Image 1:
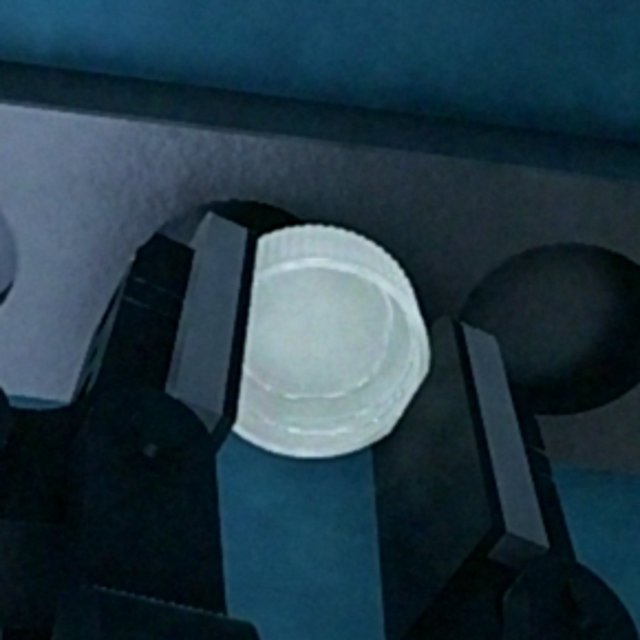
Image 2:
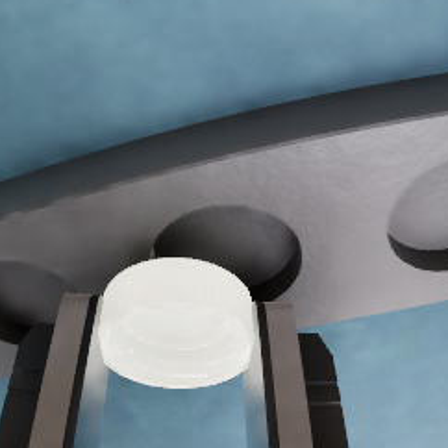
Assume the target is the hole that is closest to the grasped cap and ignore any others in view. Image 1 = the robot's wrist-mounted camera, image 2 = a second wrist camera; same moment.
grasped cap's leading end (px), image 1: x=310, y=316
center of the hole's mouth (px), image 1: x=237, y=291
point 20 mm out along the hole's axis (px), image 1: x=226, y=380
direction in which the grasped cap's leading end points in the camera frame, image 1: [0.01, -0.33, 0.94]
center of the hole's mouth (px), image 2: x=226, y=264
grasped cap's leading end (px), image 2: x=177, y=303
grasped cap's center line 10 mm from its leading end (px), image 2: x=175, y=347
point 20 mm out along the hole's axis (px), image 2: x=230, y=346
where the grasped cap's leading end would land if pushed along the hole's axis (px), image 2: x=178, y=279
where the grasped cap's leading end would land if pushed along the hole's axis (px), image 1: x=311, y=290
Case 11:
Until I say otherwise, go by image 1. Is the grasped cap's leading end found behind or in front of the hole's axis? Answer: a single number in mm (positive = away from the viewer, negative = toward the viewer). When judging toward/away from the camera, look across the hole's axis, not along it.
-1.0
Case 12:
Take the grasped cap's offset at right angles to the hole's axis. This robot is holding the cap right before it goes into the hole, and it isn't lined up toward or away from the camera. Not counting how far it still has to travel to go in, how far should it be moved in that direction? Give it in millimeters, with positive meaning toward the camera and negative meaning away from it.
-1.0 mm
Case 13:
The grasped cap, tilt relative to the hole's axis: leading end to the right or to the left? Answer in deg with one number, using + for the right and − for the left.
-2
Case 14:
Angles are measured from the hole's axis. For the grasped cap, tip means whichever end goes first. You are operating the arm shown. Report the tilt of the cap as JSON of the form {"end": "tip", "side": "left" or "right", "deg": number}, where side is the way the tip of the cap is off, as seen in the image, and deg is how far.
{"end": "tip", "side": "left", "deg": 2}
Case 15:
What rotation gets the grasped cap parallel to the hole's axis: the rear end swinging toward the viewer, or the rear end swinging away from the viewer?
away
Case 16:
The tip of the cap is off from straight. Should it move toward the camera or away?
toward
